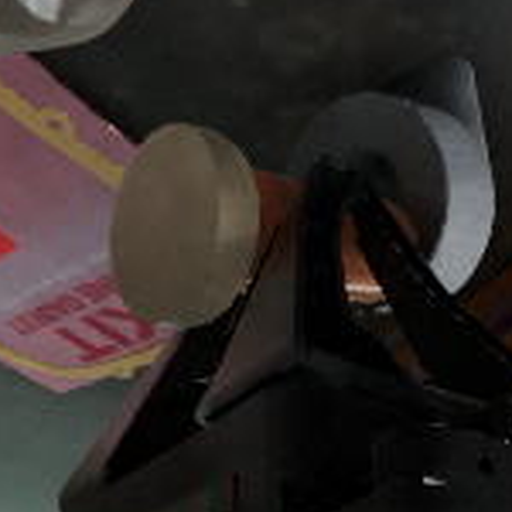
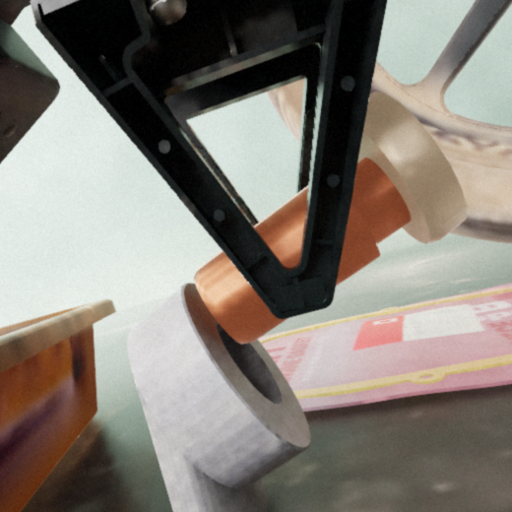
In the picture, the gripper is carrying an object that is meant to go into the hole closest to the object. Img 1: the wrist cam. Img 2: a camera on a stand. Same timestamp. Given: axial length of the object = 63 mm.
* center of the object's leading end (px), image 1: [378, 250]
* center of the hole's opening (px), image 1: [354, 200]
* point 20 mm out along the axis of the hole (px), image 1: [298, 190]
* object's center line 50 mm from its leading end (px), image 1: [210, 223]
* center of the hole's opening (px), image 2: [249, 360]
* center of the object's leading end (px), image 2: [220, 309]
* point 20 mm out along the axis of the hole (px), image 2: [304, 319]
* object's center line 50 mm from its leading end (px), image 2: [375, 197]
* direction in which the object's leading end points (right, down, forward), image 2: [-0.79, 0.56, 0.26]
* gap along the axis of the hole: 4 mm
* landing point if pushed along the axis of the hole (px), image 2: [210, 316]
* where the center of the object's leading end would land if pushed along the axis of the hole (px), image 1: [387, 251]
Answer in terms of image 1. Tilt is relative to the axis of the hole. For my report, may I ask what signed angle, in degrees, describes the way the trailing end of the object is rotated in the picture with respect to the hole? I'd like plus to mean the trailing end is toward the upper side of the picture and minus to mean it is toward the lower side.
+2.0°
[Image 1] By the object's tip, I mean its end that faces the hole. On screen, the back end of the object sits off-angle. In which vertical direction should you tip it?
Down
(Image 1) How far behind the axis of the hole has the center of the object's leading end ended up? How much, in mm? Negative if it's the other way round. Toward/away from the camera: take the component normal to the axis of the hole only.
-13
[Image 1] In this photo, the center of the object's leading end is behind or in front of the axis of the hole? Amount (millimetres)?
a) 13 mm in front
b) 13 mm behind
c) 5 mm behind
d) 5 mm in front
a
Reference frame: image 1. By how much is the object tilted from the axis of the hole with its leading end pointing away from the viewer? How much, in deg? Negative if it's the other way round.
-2.1
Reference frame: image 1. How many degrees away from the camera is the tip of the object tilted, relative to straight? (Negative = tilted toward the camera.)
-2.1°
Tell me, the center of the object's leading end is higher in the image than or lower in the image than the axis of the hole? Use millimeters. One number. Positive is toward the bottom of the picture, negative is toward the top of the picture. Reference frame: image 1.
12
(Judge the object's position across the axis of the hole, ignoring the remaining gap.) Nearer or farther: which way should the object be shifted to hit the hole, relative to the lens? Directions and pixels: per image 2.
Farther
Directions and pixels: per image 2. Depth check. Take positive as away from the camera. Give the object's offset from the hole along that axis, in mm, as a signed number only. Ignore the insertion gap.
-6
